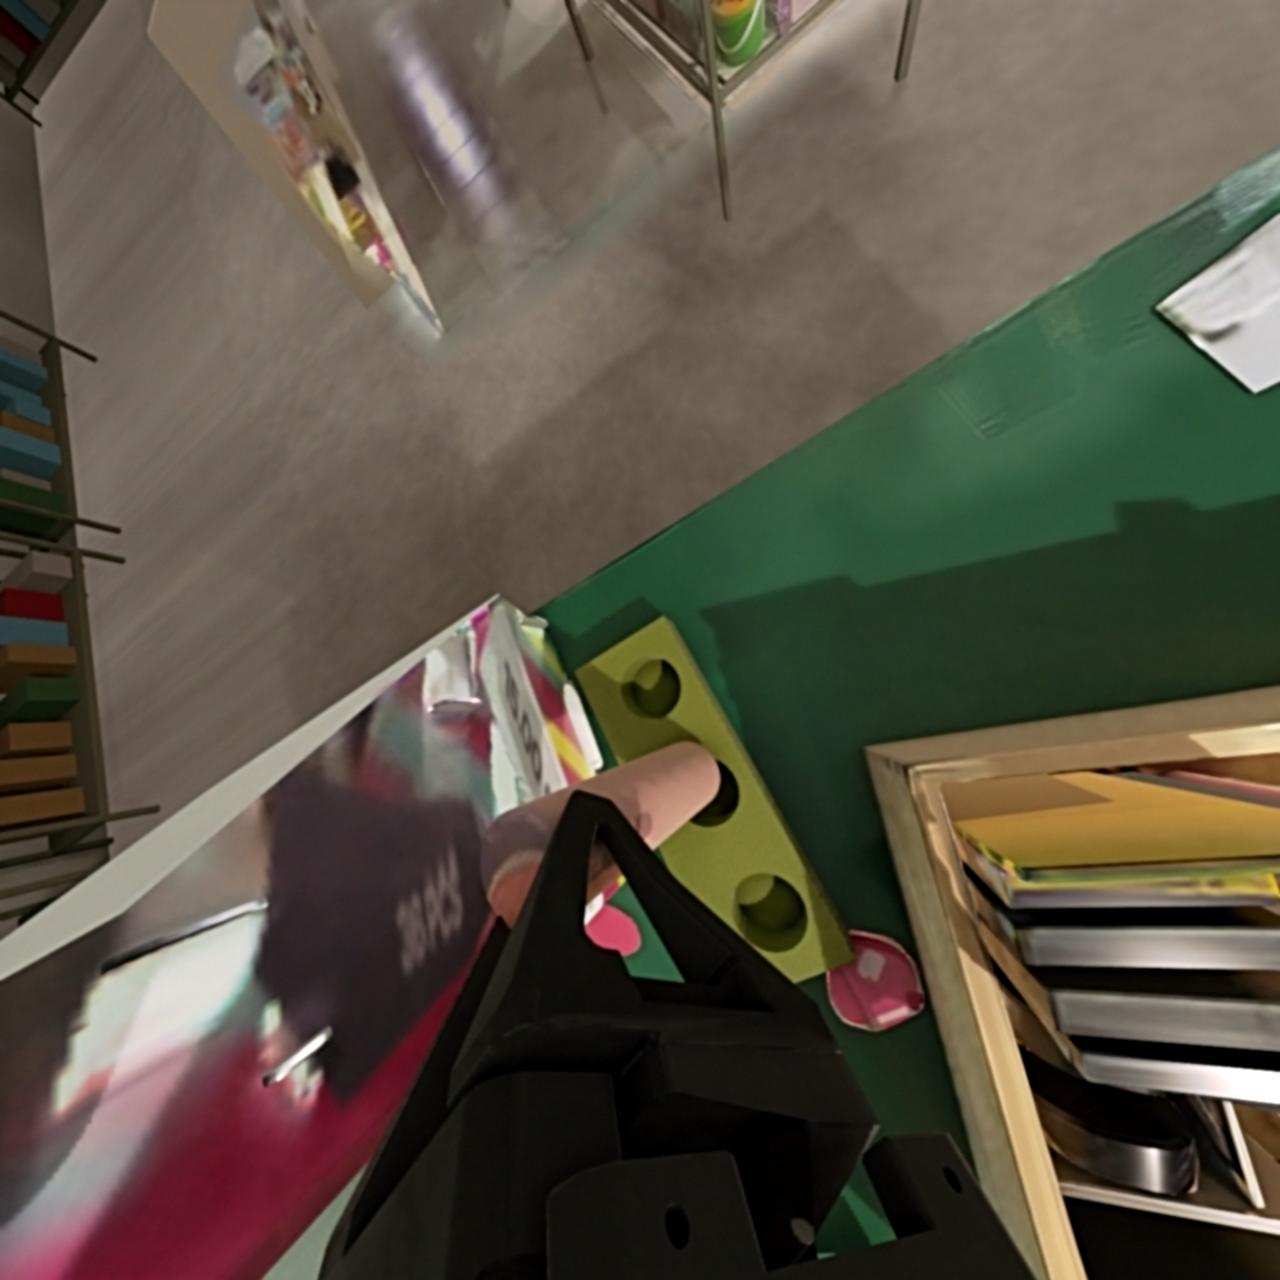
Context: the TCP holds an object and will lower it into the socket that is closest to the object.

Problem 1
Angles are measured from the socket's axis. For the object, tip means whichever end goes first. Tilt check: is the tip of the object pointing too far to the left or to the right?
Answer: right
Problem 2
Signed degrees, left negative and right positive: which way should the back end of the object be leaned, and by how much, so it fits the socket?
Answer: +10°
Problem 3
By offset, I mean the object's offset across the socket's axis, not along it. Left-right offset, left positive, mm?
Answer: 7 mm
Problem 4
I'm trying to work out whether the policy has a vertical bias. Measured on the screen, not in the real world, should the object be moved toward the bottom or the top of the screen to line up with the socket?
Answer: Bottom
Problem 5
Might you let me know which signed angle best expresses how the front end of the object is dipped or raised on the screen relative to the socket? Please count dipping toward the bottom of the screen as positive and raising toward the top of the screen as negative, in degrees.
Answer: -4°
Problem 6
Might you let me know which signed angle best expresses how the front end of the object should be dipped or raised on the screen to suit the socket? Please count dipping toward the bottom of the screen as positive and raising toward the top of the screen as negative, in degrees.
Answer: +4°
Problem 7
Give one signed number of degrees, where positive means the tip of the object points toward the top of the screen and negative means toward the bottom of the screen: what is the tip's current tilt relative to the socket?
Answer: 4
